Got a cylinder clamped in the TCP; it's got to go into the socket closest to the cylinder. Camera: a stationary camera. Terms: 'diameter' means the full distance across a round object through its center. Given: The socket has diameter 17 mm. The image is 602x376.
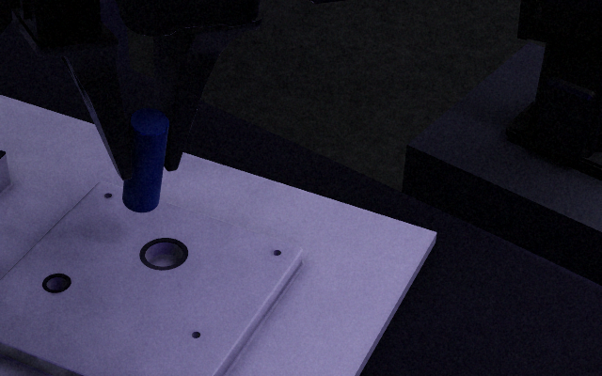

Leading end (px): (140, 199)
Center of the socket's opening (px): (164, 253)
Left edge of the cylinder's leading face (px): (122, 199)
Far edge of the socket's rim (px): (162, 241)
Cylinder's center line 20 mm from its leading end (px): (144, 169)
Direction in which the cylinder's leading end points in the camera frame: [-0.18, 0.66, 0.73]
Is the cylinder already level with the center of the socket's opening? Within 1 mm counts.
No
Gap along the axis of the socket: 28 mm
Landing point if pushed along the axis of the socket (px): (144, 247)
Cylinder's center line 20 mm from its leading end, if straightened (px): (137, 163)
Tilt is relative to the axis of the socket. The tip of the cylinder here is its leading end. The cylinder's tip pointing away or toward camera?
away
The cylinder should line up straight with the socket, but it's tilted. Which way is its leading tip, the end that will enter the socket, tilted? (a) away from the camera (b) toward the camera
a
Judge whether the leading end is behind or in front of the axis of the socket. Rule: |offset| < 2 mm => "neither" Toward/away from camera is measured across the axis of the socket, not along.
Behind
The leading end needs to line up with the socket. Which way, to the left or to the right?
Right
